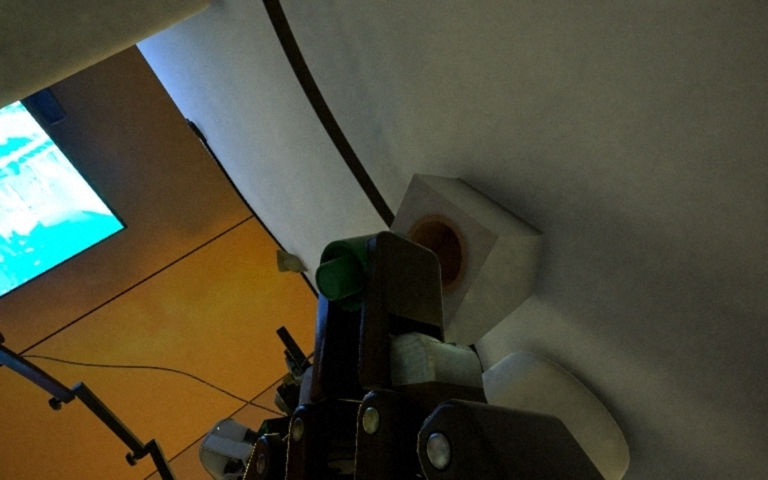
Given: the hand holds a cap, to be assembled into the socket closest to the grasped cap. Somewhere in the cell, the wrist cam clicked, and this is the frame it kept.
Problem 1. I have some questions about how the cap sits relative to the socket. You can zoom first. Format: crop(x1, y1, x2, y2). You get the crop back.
crop(260, 100, 570, 410)
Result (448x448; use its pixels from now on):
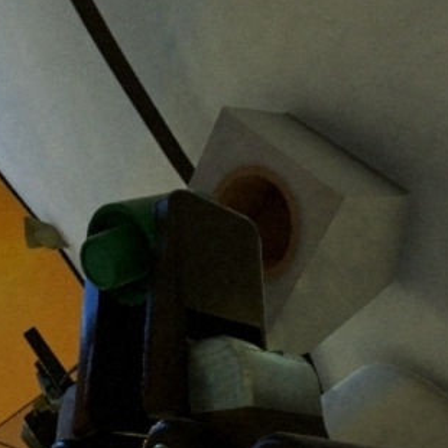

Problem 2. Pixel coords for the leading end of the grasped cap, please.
[199, 225]

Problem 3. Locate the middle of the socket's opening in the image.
[250, 224]

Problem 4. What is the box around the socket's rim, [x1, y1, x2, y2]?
[214, 174, 291, 273]

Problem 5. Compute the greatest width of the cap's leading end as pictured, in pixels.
78 px

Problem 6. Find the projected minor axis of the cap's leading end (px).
57 px

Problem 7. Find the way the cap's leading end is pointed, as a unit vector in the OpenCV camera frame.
[0.66, -0.21, 0.72]

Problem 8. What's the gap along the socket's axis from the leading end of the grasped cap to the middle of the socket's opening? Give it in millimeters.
22 mm

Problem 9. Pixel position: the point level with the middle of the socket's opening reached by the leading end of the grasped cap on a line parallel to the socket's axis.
[266, 221]

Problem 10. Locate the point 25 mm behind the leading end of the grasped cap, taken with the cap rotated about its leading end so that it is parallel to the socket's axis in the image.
[99, 232]

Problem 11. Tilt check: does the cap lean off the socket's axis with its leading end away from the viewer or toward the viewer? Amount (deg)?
Away, 3.3°

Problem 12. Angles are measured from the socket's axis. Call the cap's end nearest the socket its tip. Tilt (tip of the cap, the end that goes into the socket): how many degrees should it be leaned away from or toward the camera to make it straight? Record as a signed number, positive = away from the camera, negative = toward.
-3.3°

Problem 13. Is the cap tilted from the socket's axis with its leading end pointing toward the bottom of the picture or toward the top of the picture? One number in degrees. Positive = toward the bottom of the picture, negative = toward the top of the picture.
-11.6

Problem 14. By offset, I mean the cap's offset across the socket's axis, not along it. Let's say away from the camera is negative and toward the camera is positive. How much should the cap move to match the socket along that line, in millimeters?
-5 mm

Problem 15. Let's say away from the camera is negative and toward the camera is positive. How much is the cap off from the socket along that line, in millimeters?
+5 mm

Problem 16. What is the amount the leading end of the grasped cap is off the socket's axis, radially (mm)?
5 mm
